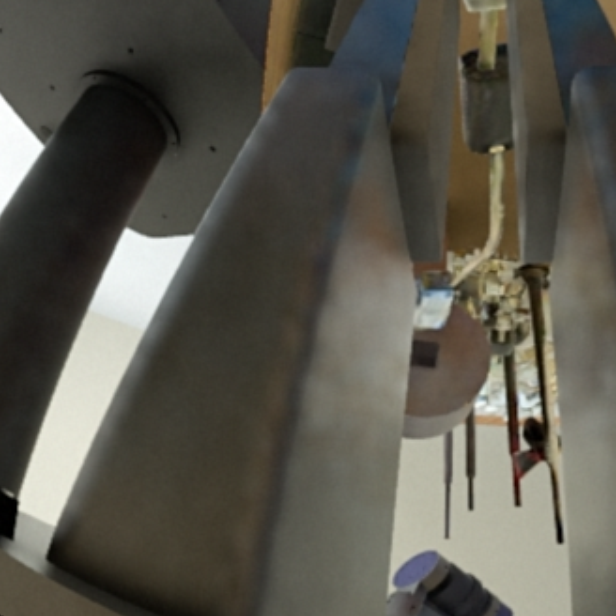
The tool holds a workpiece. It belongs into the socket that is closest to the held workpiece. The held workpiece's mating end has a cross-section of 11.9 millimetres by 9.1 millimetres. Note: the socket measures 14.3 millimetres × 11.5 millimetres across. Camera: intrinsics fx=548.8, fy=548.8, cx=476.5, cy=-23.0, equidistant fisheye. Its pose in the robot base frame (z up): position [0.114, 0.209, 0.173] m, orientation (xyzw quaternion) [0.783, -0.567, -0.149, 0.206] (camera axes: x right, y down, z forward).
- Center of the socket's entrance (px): (420, 353)
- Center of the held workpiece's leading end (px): (426, 318)
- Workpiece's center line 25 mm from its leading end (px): (433, 286)
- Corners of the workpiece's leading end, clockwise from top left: (407, 308), (439, 305), (445, 327), (411, 331)
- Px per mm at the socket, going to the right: 2.7
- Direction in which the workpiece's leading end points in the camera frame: [-0.16, 0.86, 0.49]
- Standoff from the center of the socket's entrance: 27 mm
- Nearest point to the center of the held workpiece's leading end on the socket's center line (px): (425, 326)
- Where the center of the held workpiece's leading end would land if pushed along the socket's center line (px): (421, 345)
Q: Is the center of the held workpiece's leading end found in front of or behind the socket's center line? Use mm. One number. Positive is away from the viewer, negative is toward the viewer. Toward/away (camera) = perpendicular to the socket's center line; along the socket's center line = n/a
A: 3
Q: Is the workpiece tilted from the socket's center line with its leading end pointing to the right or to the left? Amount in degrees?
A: Left, 1 degree
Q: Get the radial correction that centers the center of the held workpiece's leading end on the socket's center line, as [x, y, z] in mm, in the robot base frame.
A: [0.0, 0.1, 3.4]
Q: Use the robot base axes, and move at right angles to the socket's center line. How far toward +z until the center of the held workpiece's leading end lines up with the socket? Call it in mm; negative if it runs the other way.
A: 3
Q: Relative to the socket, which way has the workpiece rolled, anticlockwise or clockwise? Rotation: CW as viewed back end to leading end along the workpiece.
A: Anticlockwise
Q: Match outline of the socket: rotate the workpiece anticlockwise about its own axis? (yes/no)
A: No
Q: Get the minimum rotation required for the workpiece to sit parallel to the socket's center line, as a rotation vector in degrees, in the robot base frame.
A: [0, 0, 1]
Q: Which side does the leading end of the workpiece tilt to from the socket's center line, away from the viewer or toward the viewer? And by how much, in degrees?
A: 0 degrees
